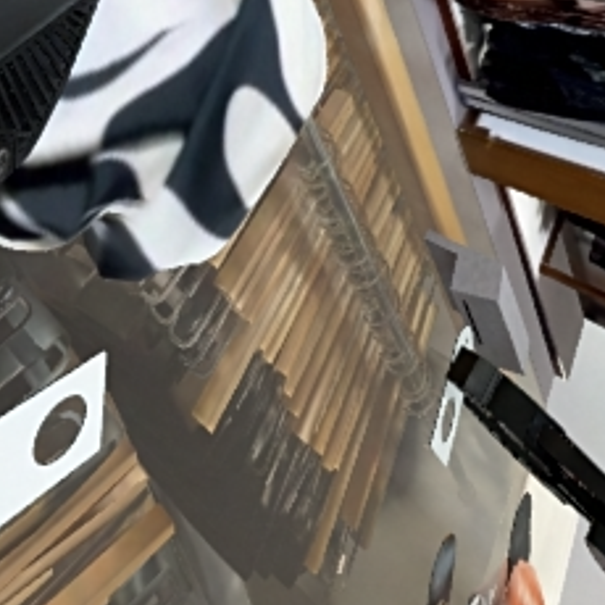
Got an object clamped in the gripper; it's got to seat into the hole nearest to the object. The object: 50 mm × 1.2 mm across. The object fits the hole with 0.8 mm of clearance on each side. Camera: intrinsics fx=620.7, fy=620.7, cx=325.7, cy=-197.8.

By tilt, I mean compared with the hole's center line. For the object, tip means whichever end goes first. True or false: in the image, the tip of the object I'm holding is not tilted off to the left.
True
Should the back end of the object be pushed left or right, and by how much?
Right, 4°
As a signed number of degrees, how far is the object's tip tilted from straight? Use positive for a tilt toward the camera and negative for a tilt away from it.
+9°
